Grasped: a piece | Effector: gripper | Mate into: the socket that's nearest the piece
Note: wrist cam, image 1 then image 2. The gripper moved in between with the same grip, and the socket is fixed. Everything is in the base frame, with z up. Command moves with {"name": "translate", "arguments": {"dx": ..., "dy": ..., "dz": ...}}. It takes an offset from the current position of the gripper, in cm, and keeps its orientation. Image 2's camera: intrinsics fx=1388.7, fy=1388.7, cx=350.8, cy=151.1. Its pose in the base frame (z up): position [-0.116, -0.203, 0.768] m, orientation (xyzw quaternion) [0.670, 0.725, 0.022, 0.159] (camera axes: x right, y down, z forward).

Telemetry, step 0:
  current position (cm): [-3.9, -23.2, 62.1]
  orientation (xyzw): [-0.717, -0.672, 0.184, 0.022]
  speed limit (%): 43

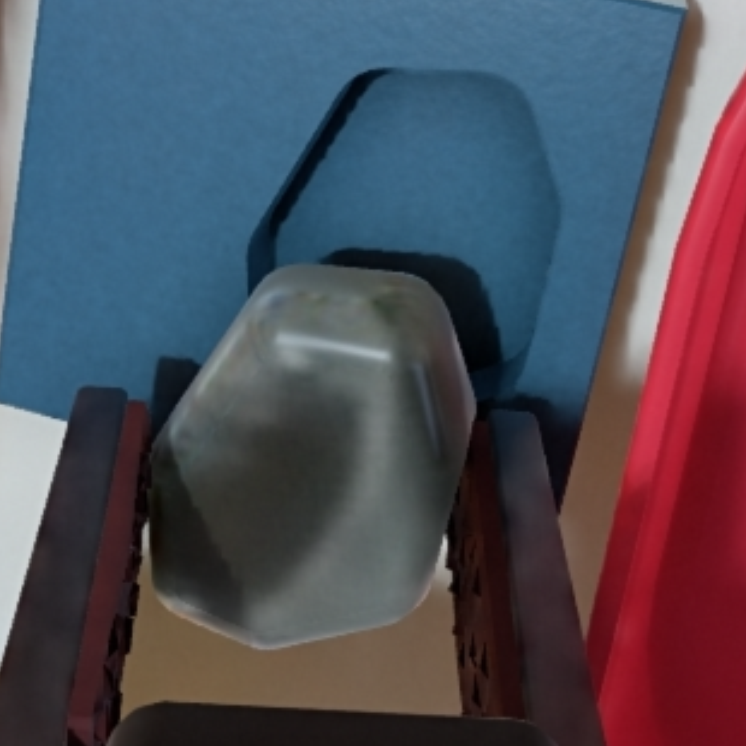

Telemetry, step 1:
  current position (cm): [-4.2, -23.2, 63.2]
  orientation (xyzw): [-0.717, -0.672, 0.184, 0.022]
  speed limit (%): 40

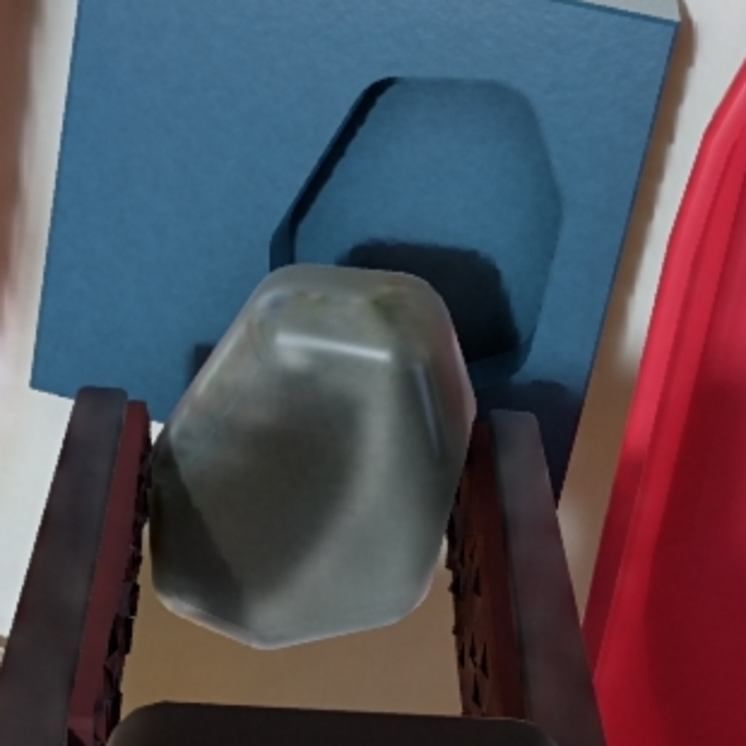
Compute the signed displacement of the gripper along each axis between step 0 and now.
[-0.3, 0.0, 1.1]
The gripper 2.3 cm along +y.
{"name": "translate", "arguments": {"dx": 0.0, "dy": 2.3, "dz": 0.0}}
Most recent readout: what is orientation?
[-0.717, -0.672, 0.184, 0.022]
